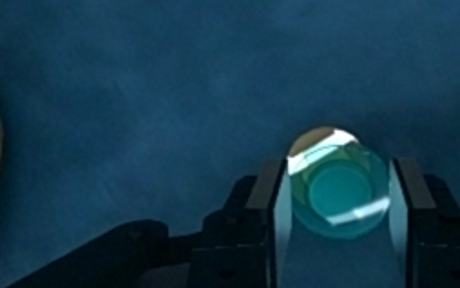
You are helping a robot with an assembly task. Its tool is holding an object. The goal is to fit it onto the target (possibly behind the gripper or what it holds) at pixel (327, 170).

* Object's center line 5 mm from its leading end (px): (340, 193)
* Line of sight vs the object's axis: 27.7°
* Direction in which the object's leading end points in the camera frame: [0.02, -0.32, 0.95]
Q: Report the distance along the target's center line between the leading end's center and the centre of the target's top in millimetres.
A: Hard to tell from nearly end-on: probably 21 to 42 mm. A look from the side would help.
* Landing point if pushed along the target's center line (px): (339, 169)
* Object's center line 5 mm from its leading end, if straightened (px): (339, 188)
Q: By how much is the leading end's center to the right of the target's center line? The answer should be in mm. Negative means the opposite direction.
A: +4.5
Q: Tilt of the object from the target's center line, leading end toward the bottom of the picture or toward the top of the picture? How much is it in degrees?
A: Up, 17.8°
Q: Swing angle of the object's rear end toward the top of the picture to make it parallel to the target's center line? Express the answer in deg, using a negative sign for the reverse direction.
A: +17.8
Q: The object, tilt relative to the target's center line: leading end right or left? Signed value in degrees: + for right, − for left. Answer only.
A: -0.6
